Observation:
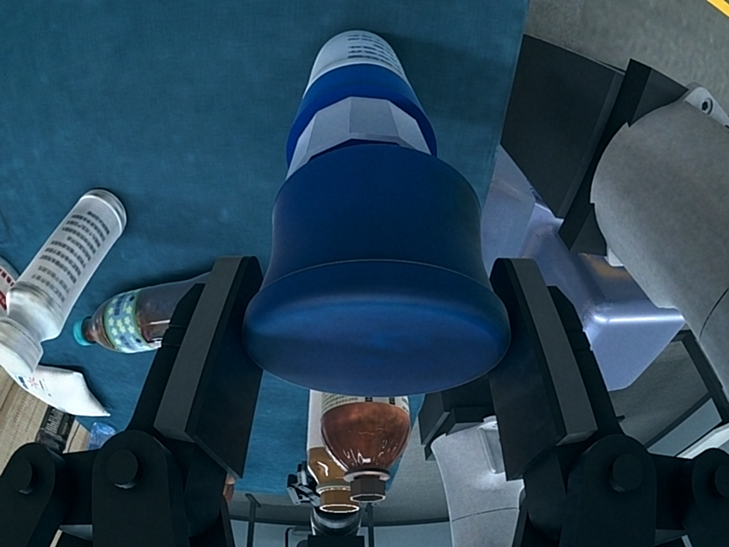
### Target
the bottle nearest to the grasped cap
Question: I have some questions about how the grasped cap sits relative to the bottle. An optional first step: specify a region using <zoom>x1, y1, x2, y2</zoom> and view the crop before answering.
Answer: <zoom>140, 0, 590, 450</zoom>
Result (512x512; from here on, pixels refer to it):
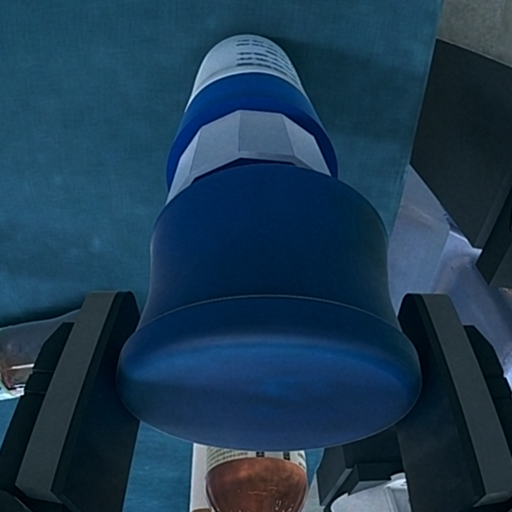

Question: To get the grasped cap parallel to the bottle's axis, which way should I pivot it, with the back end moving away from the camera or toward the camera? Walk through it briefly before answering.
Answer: If it were straight, the grasped cap would be seen about 36° from end-on
It's seen about 49° from end-on
Its back end leans 49 - 36 = 13° away from the camera, so its leading end points toward the camera
So: Toward

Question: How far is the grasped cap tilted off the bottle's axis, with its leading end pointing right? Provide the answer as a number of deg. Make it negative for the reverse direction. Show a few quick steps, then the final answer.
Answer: Leading end at [269, 258]
30 mm back along its center line: [268, 402]
If it were straight, that would be at [280, 379]
The difference has a component of 13.4 px left
At about 6.57 px/mm, that's 13.4 / 6.57 = 2.0 mm
Its back end leans asin(2.0 / 30) = 4° that way, so its leading end points right
So: 4

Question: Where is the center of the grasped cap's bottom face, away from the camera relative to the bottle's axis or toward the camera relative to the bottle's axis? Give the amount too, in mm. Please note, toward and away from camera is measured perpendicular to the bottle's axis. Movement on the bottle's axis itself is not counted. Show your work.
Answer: Leading end at [269, 258], bottle at [255, 238]
Gap along the axis ≈ 6.8 mm
Pushed straight on, it lands at [267, 239]
Its miss has a component of 1.8 px away from the camera
Scale that way ≈ 3.99 px/mm
Offset = 1.8 / 3.99 = 0.5 mm
So: Away, 0.5 mm
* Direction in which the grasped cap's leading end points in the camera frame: [0.02, -0.83, 0.56]
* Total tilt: 14°
